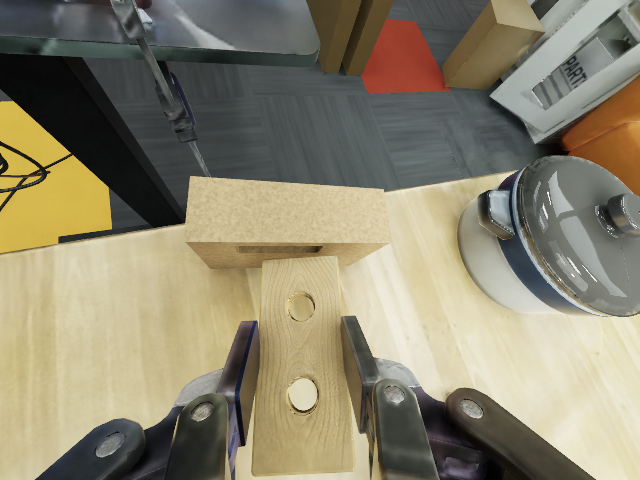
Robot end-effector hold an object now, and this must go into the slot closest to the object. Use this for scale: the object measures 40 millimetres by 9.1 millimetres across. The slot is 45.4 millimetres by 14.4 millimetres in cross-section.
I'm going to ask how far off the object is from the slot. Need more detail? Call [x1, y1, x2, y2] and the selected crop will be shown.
[80, 110, 450, 480]
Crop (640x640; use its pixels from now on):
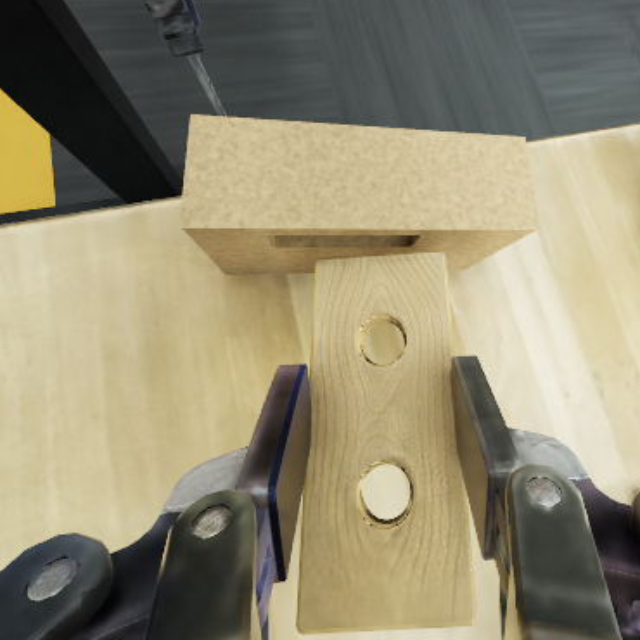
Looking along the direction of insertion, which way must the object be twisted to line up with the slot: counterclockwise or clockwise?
clockwise
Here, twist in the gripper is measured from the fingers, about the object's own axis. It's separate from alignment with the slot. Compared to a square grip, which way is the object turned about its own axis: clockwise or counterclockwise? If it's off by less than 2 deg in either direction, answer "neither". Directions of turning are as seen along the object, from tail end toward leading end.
counterclockwise
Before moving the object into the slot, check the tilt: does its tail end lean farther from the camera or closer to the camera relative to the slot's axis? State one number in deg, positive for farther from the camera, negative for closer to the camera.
-9
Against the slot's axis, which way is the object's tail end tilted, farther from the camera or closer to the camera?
closer
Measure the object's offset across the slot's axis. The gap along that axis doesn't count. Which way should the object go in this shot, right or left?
It should go left.
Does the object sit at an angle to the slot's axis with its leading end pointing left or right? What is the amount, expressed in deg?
2 deg right
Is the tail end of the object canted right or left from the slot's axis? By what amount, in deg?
2 deg left
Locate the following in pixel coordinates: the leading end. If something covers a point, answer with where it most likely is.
[381, 258]
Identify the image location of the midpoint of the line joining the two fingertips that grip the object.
[381, 388]
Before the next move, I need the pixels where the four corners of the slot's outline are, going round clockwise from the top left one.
[267, 235], [421, 235], [411, 246], [271, 247]
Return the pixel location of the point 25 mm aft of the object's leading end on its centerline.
[383, 338]
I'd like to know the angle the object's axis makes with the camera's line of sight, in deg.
69
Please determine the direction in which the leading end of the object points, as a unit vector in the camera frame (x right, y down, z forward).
[-0.05, -0.90, 0.43]
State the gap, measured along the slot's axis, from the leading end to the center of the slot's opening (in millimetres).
5
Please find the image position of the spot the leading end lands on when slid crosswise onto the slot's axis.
[346, 258]
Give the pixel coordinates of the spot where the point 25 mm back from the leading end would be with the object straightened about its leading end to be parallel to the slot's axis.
[385, 339]
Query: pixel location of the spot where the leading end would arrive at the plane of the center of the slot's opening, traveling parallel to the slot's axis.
[380, 241]
